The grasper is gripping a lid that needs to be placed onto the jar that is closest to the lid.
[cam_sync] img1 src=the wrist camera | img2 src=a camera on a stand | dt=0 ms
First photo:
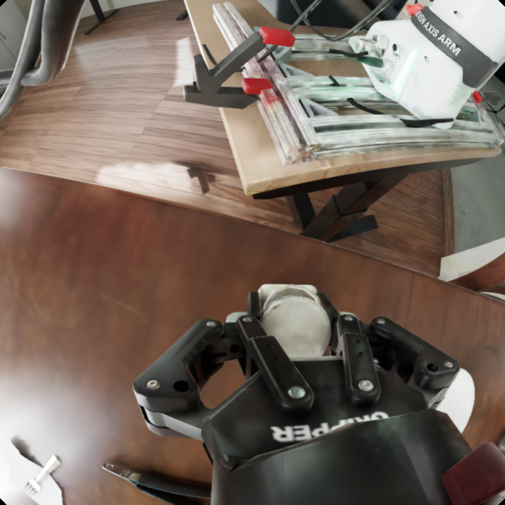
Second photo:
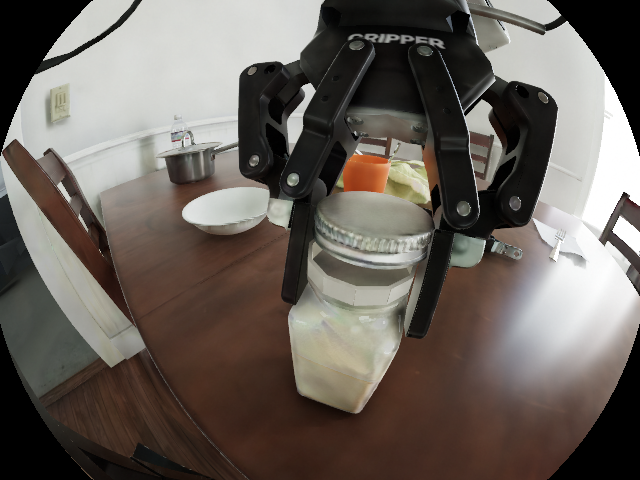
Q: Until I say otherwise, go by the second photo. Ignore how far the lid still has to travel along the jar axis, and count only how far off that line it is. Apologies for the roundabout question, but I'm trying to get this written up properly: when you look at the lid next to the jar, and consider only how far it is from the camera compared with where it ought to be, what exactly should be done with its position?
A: Move it closer to the camera

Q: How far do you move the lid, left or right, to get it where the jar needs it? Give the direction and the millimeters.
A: 2 mm left

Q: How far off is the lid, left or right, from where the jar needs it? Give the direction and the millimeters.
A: 2 mm right
